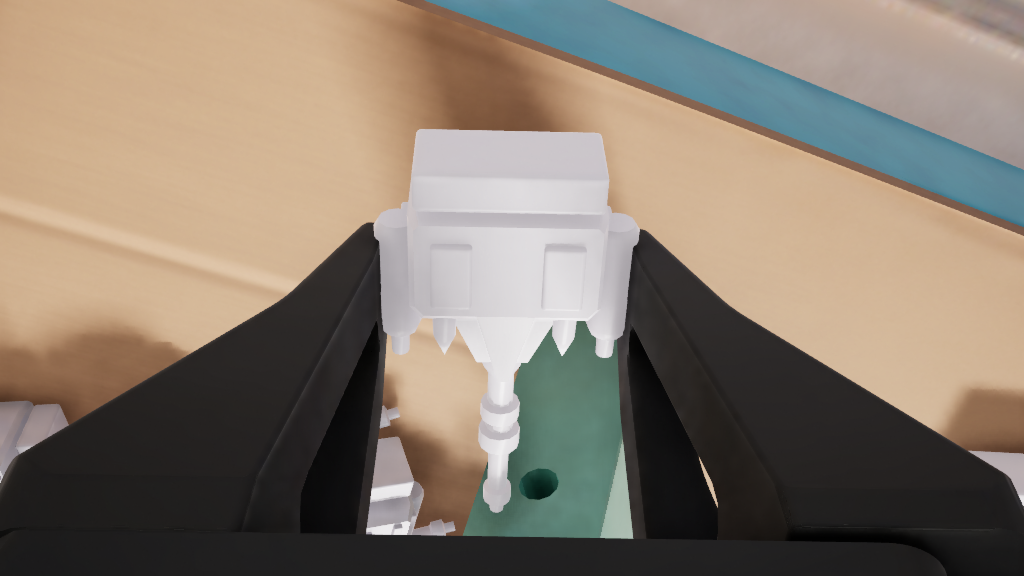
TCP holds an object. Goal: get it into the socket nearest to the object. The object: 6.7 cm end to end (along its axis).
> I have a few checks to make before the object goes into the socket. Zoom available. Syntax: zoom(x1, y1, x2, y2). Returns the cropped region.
zoom(350, 266, 660, 576)
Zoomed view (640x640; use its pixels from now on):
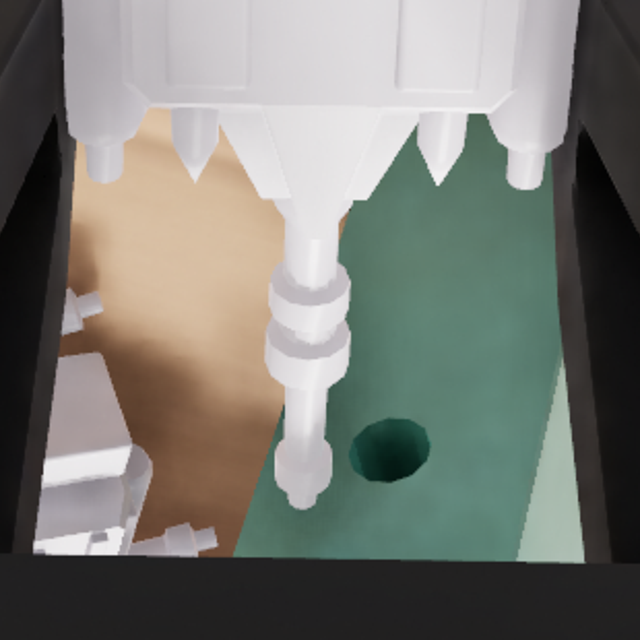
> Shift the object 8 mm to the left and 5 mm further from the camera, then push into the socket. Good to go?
No. That move goes the wrong way. Swing the object's back end 14° to the left, pivoting on its leading end. Move the object 8 mm to the right and 5 mm further from the camera. Then slide it straight in.
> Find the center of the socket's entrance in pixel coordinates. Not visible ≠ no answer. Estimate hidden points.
(389, 449)
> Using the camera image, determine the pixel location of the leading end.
(302, 498)
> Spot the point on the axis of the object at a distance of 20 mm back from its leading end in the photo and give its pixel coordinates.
(309, 305)
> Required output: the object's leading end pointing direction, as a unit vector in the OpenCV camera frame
[-0.03, 0.81, 0.58]
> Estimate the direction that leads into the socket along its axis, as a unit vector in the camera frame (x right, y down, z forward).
[0.20, 0.76, 0.61]
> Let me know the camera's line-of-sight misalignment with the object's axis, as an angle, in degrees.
44
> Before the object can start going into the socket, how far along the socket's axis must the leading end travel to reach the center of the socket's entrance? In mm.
3 mm
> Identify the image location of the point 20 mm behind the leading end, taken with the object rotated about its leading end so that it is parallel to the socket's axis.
(244, 320)
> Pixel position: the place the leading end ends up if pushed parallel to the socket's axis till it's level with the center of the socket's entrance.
(310, 524)
